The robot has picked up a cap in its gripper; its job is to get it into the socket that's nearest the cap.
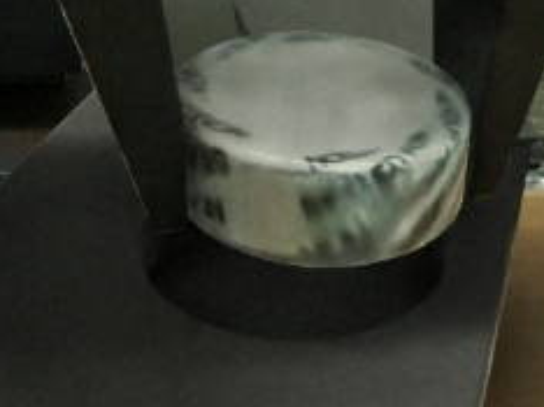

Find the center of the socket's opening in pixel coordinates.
(299,235)
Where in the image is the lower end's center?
(321,192)
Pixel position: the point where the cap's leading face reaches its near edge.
(319,275)
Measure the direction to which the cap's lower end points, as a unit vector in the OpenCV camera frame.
[-0.16, 0.84, 0.51]
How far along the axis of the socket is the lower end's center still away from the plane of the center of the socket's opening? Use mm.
7.6 mm
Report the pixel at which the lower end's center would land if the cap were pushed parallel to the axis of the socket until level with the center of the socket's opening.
(319,236)
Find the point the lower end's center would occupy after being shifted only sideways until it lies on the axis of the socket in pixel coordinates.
(301,192)
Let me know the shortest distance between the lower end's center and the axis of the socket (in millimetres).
2.8 mm
